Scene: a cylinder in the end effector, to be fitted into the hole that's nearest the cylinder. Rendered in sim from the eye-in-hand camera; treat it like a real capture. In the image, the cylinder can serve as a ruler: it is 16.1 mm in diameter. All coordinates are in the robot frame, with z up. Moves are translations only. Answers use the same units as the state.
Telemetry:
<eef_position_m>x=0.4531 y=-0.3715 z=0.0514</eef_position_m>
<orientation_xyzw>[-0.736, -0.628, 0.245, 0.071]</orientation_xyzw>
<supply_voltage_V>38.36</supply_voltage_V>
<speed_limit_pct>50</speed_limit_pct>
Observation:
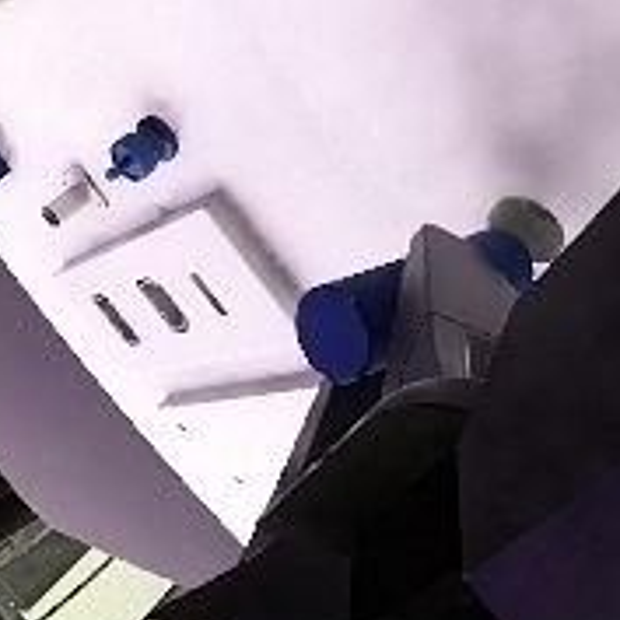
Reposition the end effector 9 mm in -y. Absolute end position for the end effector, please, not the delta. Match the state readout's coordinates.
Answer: x=0.4531 y=-0.3805 z=0.0514
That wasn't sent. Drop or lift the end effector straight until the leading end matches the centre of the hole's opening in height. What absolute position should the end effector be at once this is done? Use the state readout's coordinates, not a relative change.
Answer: x=0.4531 y=-0.3715 z=0.0390
